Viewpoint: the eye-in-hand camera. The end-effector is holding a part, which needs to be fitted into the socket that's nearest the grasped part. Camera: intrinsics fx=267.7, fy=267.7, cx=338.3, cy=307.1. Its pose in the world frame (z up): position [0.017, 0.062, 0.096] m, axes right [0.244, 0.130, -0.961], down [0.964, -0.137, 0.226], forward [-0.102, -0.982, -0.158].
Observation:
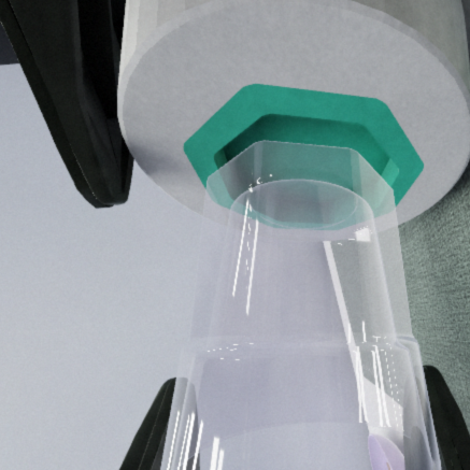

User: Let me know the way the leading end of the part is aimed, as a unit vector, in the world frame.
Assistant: [-0.98, -0.01, -0.22]

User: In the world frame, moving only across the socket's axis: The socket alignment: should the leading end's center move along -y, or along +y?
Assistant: -y

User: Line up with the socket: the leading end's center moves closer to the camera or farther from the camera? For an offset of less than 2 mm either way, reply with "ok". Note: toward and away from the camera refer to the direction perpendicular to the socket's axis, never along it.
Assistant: farther

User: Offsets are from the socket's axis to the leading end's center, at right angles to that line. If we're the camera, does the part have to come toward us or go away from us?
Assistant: away from us

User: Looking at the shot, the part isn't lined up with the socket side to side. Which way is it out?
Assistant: Left

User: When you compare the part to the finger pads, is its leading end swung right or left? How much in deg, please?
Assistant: 0.0°

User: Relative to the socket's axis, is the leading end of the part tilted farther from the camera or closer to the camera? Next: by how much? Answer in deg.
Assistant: farther, 0.6°

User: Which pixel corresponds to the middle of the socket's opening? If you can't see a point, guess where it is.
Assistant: (309, 186)

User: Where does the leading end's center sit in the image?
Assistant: (304, 203)

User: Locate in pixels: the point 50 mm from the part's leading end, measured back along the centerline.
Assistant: (306, 336)

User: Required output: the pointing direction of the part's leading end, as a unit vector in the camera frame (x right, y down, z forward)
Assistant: [-0.03, -0.99, 0.14]

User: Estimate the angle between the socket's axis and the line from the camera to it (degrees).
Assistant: 57.9°

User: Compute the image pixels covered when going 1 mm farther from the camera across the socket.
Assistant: 1.4

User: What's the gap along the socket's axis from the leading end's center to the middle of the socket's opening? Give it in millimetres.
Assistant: 12.3 mm

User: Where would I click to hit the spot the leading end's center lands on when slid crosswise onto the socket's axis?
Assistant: (310, 214)

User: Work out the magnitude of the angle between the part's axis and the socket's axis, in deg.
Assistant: 0.6°
